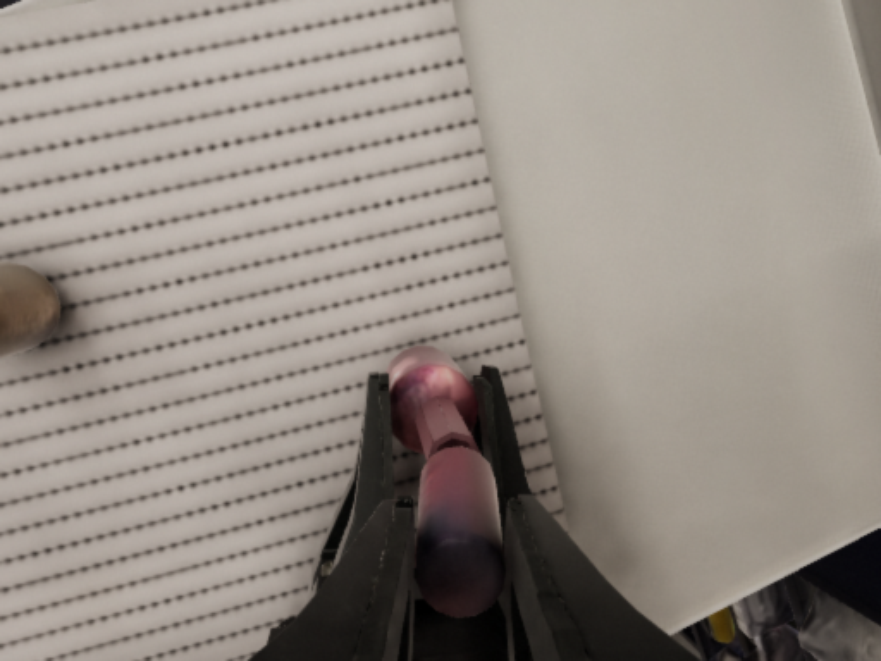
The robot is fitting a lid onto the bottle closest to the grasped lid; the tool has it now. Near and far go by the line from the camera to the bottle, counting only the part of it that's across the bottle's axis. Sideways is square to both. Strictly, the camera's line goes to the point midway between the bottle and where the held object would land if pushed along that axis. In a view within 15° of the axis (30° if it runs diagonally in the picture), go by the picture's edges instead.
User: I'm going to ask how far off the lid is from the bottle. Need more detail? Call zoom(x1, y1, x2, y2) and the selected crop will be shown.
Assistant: zoom(400, 390, 620, 610)
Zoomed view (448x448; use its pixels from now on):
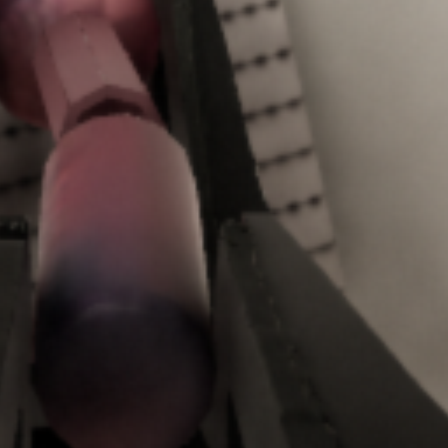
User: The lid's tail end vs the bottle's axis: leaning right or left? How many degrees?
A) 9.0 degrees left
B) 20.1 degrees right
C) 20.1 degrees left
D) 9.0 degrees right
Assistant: A
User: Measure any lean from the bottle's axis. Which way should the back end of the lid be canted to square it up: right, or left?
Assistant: It should be canted right.
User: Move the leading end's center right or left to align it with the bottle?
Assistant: right
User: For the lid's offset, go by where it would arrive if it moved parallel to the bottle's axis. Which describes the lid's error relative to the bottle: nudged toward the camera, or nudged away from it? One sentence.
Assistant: It's nudged away from the camera.
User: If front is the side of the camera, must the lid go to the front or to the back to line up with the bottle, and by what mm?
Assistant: To the front, 2 mm.
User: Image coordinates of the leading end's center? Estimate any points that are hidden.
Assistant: x=118, y=185
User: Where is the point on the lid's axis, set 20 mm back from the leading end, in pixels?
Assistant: x=121, y=288
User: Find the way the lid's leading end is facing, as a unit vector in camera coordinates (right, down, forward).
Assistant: [0.01, -0.19, 0.98]
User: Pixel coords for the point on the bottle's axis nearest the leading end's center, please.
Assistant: x=122, y=161
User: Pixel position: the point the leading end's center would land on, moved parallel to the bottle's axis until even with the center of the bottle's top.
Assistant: x=108, y=161
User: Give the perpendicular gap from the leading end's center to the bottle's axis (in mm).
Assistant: 3 mm
